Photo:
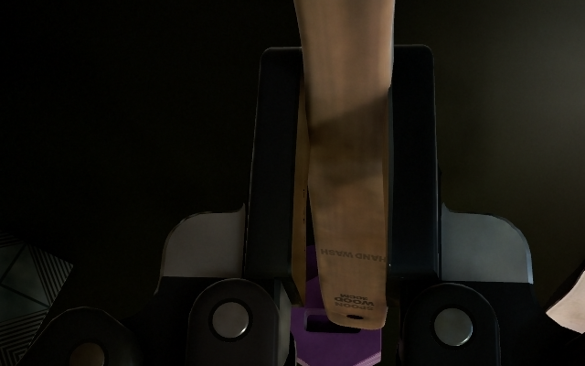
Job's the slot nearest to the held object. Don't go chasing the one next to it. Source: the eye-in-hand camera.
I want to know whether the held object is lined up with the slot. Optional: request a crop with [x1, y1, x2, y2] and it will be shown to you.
[260, 166, 460, 366]
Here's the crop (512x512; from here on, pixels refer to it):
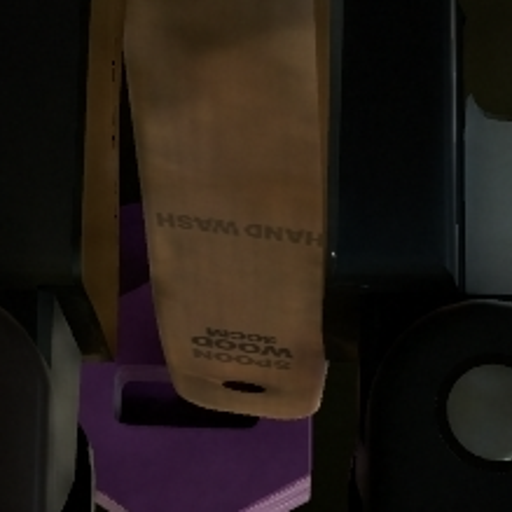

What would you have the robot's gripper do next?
Twist the held object 6° counterclockwise, as seen from its back end. Move the held object 10.2 mm left and 2.4 mm toward the top of the picture. Then guide it straight in.
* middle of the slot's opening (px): (186,396)
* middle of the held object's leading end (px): (249,391)

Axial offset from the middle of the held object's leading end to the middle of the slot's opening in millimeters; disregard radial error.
Can't tell exactly when looking along the axis: about 7 to 36 mm. A look from the side would settle it.
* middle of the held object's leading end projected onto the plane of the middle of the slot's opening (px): (251,410)
